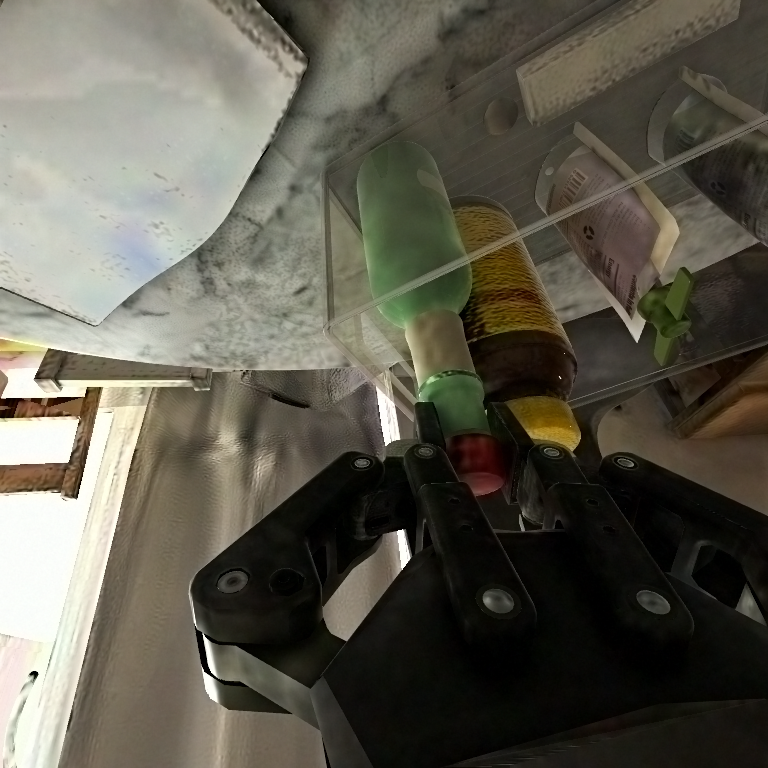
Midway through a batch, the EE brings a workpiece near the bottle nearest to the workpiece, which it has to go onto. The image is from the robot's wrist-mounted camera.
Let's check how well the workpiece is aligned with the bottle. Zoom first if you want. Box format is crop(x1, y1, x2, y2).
crop(400, 410, 510, 520)
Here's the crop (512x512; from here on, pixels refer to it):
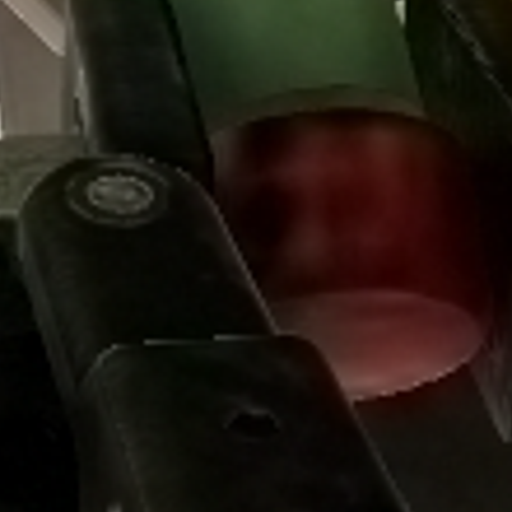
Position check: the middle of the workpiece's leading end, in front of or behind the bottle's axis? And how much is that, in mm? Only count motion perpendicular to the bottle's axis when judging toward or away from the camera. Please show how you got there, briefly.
Leading end at [307, 182], bottle at [293, 155]
Gap along the axis ≈ 5.7 mm
Pushed straight on, it lands at [290, 115]
Its miss has a component of 40.0 px toward the viewer
Scale that way ≈ 5.74 px/mm
Offset = 40.0 / 5.74 = 7.0 mm
Answer: in front, 7.0 mm
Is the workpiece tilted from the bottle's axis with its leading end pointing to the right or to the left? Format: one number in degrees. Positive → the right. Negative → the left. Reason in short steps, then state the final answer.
Leading end at [307, 182]
10 mm back along its center line: [326, 306]
If it were straight, that would be at [338, 305]
The difference has a component of 12.5 px to the left
At about 13.94 px/mm, that's 12.5 / 13.94 = 0.9 mm
Its tail end leans asin(0.9 / 10) = 5° that way, so its leading end points to the right
Answer: 5
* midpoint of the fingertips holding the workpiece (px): [265, 63]
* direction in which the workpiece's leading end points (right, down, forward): [-0.03, -0.82, 0.58]
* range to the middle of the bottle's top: 16.7 cm
